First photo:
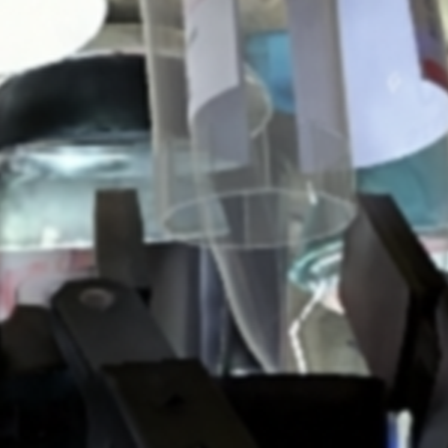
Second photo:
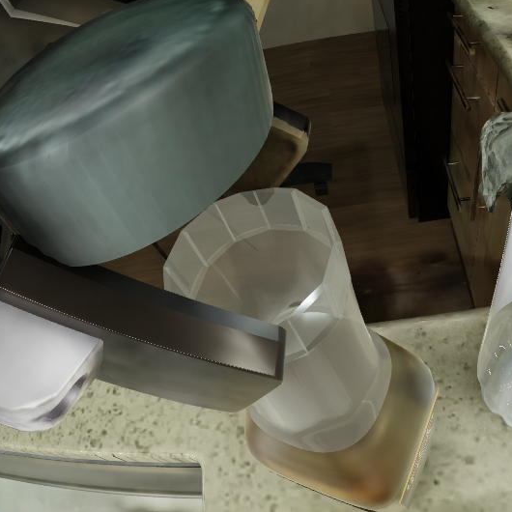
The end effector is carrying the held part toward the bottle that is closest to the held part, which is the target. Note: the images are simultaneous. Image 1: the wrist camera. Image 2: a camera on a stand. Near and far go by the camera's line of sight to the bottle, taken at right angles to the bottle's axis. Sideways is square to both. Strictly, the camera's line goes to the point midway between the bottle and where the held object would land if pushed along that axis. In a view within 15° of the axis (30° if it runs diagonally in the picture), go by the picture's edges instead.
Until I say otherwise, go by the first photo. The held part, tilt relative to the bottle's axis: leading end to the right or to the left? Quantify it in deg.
right, 1°
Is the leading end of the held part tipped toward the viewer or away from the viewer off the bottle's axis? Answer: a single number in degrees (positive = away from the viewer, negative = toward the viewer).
-2
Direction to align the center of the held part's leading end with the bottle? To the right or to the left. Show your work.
Leading end at (258, 386), bottle at (256, 221)
Gap along the axis ≈ 29.2 mm
Pushed straight on, it lands at (251, 209)
Its miss has a component of 4.7 px to the left
Scale that way ≈ 5.92 px/mm
Offset = 4.7 / 5.92 = 0.8 mm
Answer: right
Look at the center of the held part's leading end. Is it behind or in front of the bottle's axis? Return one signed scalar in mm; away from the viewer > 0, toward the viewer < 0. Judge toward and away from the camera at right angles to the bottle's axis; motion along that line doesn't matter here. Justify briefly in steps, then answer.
The first photo: leading end at (258, 386), bottle at (256, 221)
The second photo: leading end at (135, 146), bottle at (246, 255)
Let g be the gap along the axis, d the offset away from the first photo's camera, and s the offset to the right in the first photo
s ≈ -0.8 mm
In the first photo it looks 25.9 mm out along the axis: 0.96 g + 0.28 d = 25.9
In the second photo it looks -7.2 mm across the axis (right is positive): 0.94 d + 0.35 s = -7.2
Solving: g = 29.1 mm, d = -7.4 mm
Answer: -7.4
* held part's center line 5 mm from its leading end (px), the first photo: (258, 418)
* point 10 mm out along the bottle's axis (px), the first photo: (259, 278)
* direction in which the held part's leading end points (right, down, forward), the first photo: [0.03, -0.96, 0.28]
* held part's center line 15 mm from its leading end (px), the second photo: (91, 56)
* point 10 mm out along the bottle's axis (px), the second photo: (227, 219)
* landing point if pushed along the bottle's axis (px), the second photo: (209, 267)
